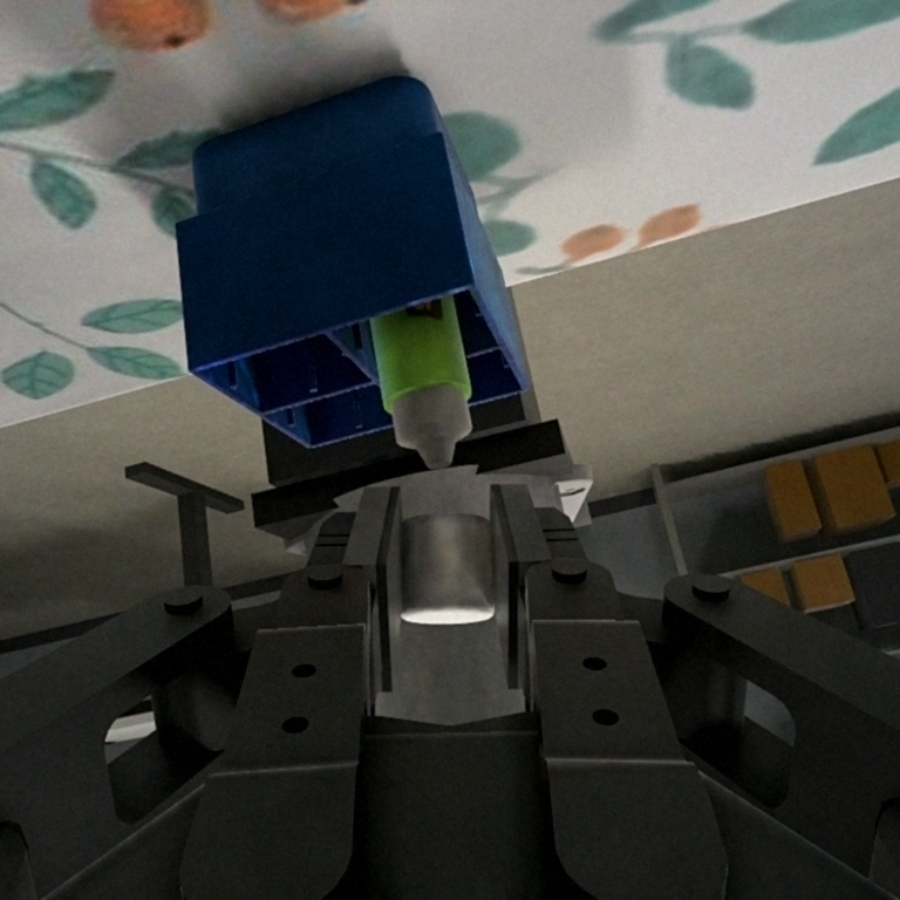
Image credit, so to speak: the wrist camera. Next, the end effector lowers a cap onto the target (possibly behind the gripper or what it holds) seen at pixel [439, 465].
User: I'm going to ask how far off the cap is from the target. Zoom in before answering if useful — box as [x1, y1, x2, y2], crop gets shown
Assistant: [310, 410, 580, 680]
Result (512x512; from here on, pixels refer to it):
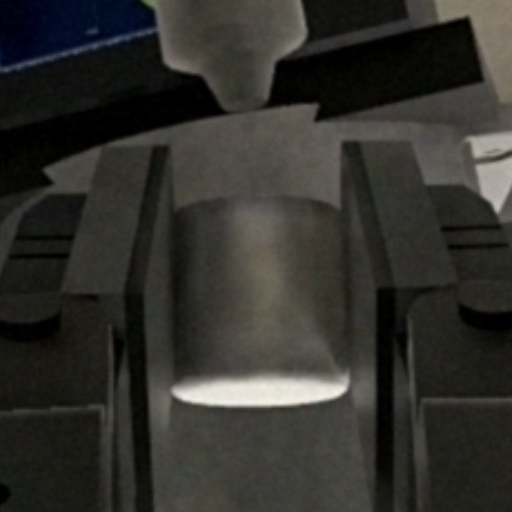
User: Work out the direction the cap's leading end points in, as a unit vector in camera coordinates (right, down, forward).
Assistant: [-0.02, -0.94, 0.33]
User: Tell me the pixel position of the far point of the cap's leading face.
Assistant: [259, 236]
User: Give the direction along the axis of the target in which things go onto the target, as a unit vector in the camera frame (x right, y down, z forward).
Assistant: [-0.18, -0.94, 0.30]
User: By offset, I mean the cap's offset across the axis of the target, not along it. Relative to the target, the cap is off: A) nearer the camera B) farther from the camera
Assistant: B
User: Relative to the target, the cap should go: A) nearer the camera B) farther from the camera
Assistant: A
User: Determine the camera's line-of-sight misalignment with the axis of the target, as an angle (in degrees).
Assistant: 73°
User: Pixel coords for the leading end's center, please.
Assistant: [256, 215]
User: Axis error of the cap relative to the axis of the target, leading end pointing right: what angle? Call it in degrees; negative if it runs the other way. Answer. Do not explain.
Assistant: 9
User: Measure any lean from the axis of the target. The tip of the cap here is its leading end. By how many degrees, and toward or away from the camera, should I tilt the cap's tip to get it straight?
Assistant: 2 degrees, toward the camera.
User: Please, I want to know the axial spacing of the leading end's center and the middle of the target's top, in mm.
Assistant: 10.8 mm
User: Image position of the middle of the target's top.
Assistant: [245, 105]
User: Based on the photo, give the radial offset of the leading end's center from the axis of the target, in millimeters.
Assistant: 4.0 mm
